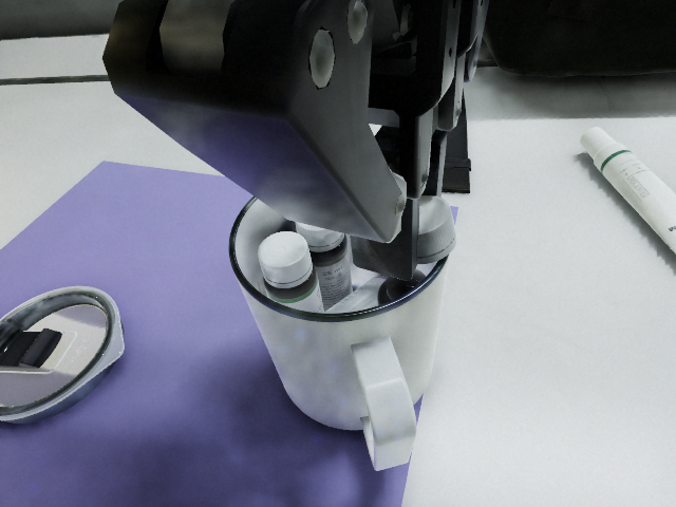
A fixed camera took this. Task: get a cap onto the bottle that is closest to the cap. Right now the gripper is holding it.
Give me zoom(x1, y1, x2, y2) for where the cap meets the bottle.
zoom(350, 200, 470, 320)
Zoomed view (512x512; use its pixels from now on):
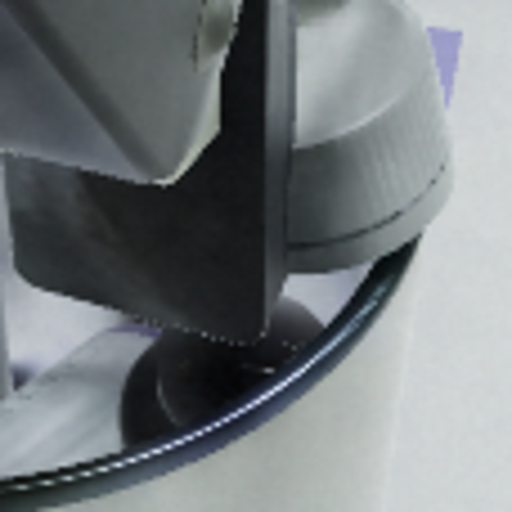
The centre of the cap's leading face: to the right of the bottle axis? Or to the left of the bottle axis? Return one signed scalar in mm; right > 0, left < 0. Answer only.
5.9
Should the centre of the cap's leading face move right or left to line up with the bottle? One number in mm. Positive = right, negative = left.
-5.9
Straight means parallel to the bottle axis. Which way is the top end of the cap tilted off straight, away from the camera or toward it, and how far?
Away from the camera, 3 degrees
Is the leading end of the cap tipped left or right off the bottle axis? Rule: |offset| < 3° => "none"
right
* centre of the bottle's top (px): [244, 351]
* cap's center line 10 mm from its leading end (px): [298, 93]
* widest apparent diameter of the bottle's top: 177 px
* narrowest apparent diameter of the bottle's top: 136 px
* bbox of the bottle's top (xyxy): [156, 285, 333, 422]
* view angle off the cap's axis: 48°
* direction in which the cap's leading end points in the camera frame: [0.33, 0.70, 0.63]
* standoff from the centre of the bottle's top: 22.3 mm
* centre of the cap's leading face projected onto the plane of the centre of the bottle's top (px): [308, 351]
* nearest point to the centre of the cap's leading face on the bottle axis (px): [251, 184]
